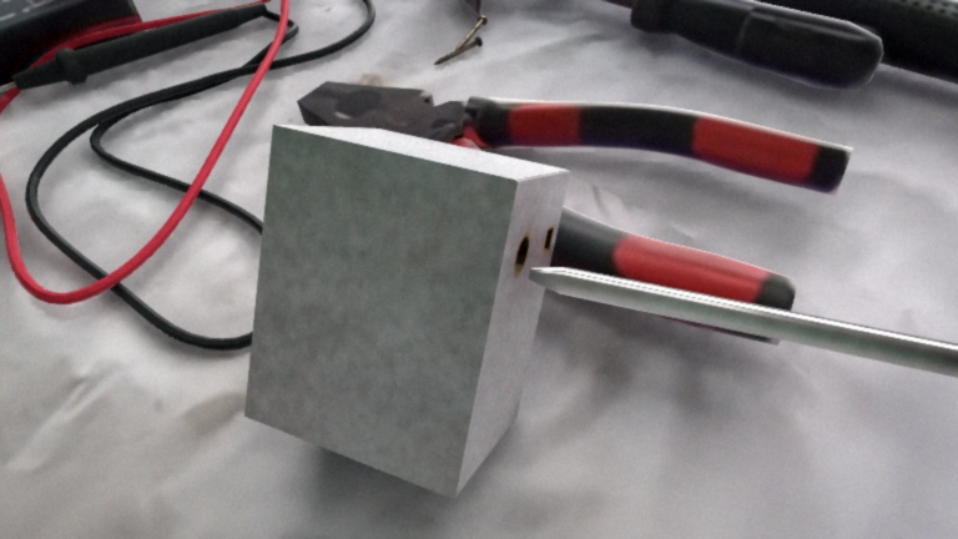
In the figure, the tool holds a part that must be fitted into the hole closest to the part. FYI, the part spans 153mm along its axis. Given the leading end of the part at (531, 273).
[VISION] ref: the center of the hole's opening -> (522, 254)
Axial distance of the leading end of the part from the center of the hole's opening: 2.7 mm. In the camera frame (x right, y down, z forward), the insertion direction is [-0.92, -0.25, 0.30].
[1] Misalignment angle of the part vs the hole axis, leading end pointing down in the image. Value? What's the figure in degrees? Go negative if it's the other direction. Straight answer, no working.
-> 4
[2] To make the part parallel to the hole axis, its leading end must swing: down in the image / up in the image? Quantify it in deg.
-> Up, 4 degrees
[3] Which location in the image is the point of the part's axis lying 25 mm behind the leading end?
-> (669, 302)
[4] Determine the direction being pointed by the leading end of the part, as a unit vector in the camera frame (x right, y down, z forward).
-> [-0.92, -0.19, 0.35]
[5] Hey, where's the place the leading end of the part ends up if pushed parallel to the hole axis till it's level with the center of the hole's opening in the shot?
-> (517, 270)
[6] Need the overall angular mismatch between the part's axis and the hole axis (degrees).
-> 5 degrees
